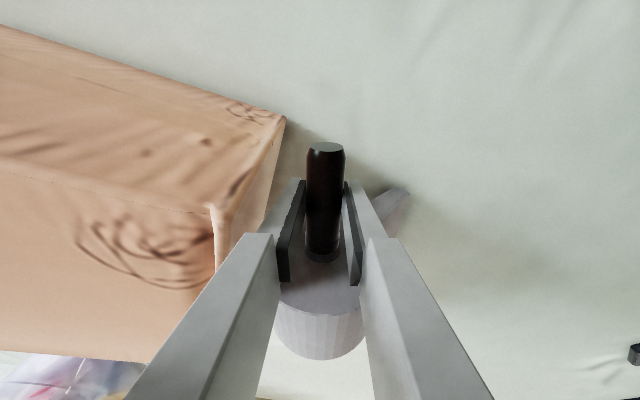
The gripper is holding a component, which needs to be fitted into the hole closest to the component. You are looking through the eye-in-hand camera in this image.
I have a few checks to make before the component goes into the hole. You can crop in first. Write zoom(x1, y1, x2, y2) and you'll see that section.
zoom(240, 120, 470, 350)
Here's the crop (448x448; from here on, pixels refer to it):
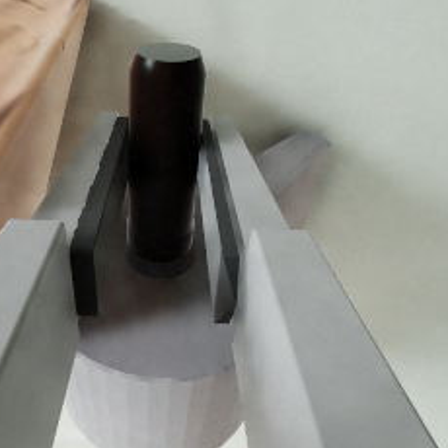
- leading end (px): x=159, y=237
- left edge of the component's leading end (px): x=127, y=235
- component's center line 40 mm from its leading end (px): x=166, y=87
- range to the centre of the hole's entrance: 10.2 cm
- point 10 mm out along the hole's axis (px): x=162, y=221
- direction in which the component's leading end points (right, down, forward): [-0.03, 0.84, 0.53]
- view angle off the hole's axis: 42°
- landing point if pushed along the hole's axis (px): x=159, y=257
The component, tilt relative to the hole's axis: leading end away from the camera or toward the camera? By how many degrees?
toward, 2°
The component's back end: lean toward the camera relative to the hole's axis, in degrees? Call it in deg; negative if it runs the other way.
-2
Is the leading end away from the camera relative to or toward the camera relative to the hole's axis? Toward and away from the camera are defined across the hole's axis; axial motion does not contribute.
toward
